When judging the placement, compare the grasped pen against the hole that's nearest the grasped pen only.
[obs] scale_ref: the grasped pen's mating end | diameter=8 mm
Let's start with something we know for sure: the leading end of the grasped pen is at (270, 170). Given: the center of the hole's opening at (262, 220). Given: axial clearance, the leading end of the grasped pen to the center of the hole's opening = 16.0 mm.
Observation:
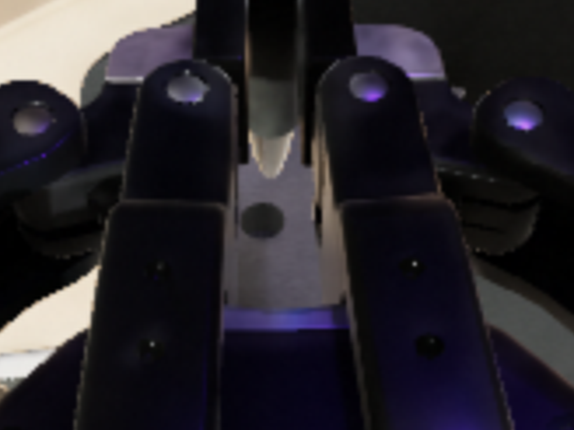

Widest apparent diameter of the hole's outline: 45 px
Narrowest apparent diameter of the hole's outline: 36 px
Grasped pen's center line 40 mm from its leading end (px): (271, 33)
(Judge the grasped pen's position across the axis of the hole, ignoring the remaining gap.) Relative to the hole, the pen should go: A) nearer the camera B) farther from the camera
A
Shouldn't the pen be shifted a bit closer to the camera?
Yes
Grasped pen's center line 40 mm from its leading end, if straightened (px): (267, 33)
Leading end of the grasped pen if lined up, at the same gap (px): (260, 178)
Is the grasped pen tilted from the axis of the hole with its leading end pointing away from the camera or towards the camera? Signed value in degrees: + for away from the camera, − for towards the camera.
0
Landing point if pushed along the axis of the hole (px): (271, 213)
